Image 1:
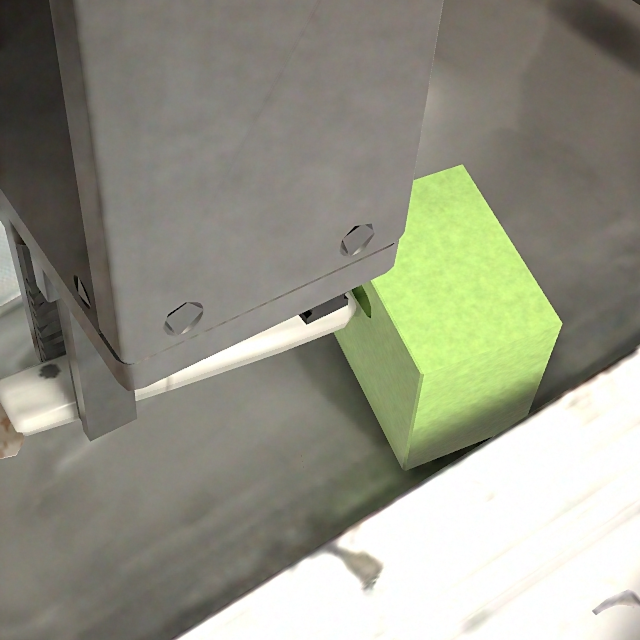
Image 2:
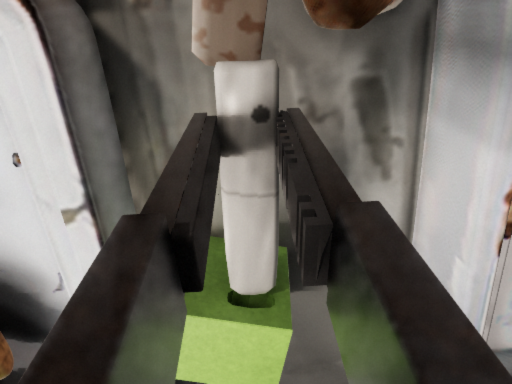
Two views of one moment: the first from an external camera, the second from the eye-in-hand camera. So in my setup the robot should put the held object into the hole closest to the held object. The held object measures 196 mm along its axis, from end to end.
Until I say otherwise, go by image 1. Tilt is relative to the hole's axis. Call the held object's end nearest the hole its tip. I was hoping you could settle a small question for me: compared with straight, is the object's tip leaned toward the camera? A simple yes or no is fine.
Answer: No
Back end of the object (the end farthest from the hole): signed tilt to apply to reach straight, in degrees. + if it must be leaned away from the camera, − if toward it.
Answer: 15°
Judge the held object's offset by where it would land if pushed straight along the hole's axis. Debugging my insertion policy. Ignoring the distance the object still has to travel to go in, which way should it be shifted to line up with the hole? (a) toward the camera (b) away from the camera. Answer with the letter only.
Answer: a
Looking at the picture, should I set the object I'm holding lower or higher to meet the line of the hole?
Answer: higher
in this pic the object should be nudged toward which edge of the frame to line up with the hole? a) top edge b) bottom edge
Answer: a
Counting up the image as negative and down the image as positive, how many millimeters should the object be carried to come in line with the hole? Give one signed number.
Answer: -0.8 mm
